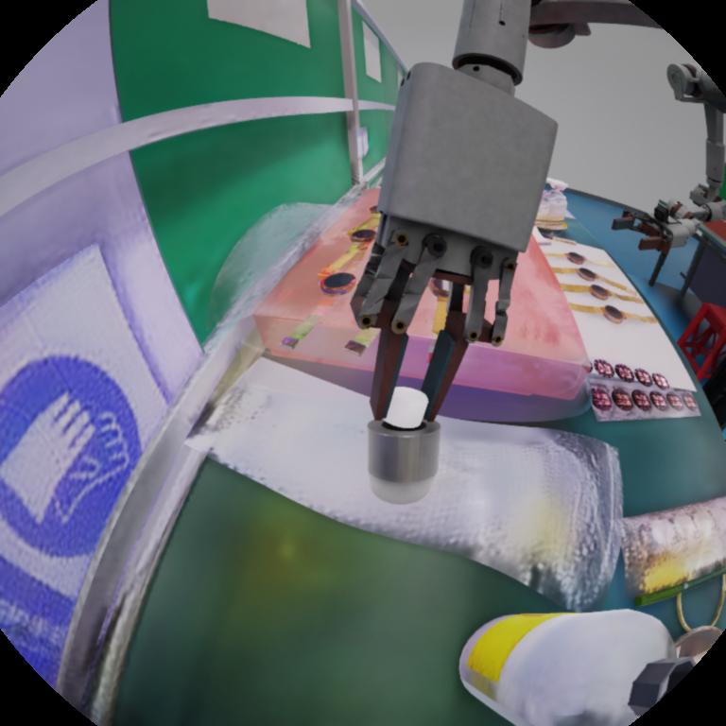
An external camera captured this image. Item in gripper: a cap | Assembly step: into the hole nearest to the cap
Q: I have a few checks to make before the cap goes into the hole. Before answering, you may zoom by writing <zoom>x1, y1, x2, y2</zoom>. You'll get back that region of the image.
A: <zoom>370, 370, 470, 470</zoom>
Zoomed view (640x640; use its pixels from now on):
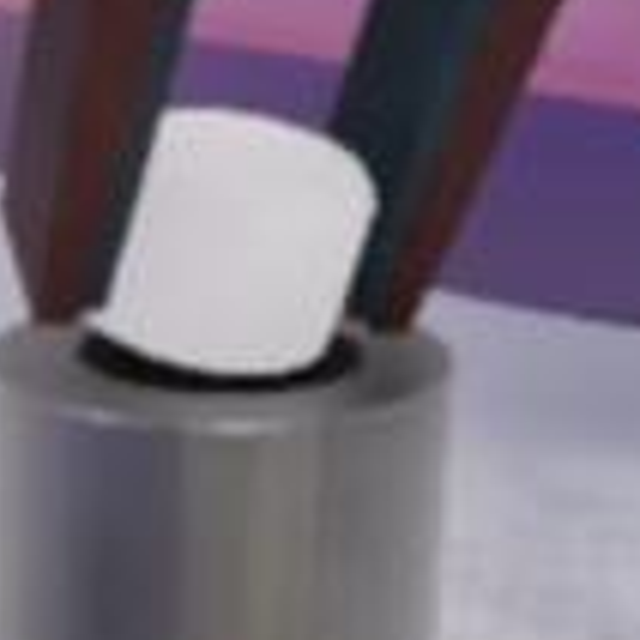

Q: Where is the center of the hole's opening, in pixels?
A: (220,351)

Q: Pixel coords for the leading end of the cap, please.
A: (202,311)

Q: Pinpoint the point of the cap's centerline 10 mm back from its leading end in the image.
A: (221,227)

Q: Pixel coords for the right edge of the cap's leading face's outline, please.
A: (329,334)

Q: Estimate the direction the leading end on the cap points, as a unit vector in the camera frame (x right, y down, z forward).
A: [-0.16, 0.95, 0.27]

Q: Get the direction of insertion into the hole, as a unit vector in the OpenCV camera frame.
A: [0.01, 1.00, 0.09]

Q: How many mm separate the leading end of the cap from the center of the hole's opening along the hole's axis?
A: 4 mm

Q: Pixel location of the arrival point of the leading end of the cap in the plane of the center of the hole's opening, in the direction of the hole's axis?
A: (201,345)

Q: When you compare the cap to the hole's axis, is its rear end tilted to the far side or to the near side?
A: Near side

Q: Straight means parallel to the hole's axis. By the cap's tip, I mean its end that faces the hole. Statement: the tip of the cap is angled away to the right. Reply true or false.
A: false

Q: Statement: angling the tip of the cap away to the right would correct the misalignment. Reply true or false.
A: true

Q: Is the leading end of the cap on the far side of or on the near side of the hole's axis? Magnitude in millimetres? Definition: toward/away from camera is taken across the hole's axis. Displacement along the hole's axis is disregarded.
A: Unclear from this view: somewhere between 4 mm to the near side and 6 mm to the far side. I'd look again from closer, or from another side.

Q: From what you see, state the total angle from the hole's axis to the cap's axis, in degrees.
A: 15
